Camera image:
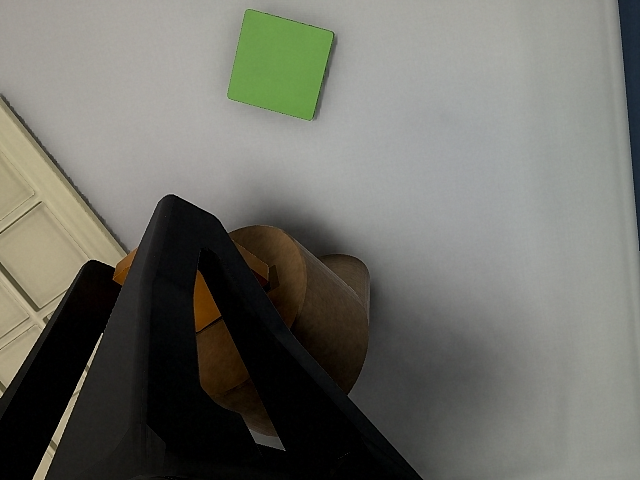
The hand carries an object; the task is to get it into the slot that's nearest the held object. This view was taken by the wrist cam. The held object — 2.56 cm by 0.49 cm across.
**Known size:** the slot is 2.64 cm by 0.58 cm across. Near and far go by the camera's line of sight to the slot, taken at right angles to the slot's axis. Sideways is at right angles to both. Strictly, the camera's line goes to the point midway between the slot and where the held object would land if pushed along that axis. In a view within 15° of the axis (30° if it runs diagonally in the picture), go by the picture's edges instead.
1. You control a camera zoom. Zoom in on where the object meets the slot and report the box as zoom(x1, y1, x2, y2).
zoom(110, 200, 340, 430)
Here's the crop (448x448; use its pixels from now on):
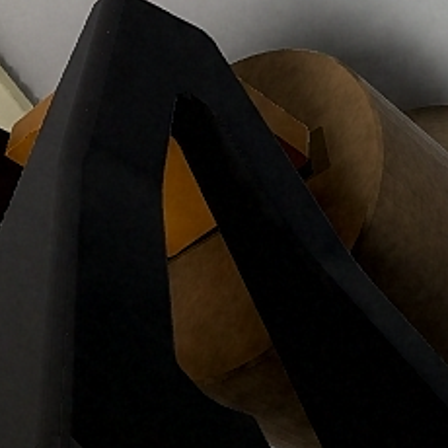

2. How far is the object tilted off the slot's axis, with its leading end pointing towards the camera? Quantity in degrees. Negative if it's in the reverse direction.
12.5

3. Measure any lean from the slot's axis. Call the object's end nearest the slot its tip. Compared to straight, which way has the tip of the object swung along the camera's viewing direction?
Toward the camera

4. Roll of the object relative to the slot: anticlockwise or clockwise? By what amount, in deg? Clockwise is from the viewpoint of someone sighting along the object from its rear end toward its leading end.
clockwise, 4.3 deg
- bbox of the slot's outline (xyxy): [145, 138, 313, 272]
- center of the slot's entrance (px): (226, 206)
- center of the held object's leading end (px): (238, 196)
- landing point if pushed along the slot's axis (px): (253, 206)
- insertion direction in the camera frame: [0.54, 0.49, 0.68]

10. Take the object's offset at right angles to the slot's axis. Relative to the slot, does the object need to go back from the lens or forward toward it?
Back from the lens, 4.3 mm.

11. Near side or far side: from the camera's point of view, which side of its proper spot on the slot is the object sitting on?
Near side
